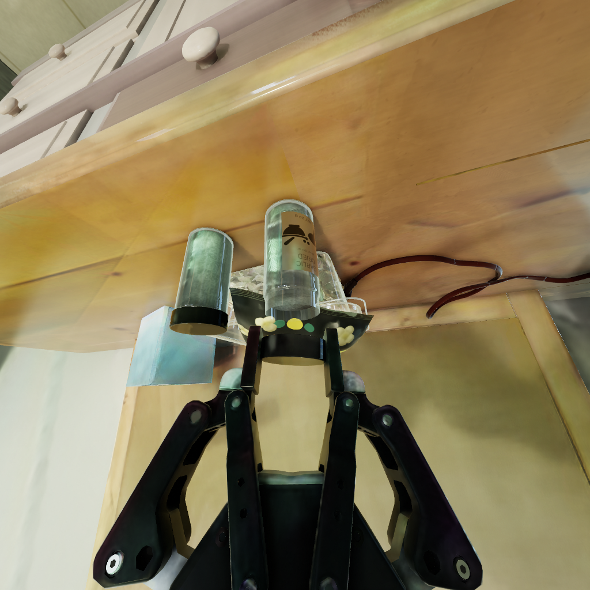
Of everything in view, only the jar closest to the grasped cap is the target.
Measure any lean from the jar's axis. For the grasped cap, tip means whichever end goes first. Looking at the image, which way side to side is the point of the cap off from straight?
Right

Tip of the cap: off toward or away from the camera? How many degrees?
Away, 2°

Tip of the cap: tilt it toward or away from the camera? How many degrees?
Toward, 2°
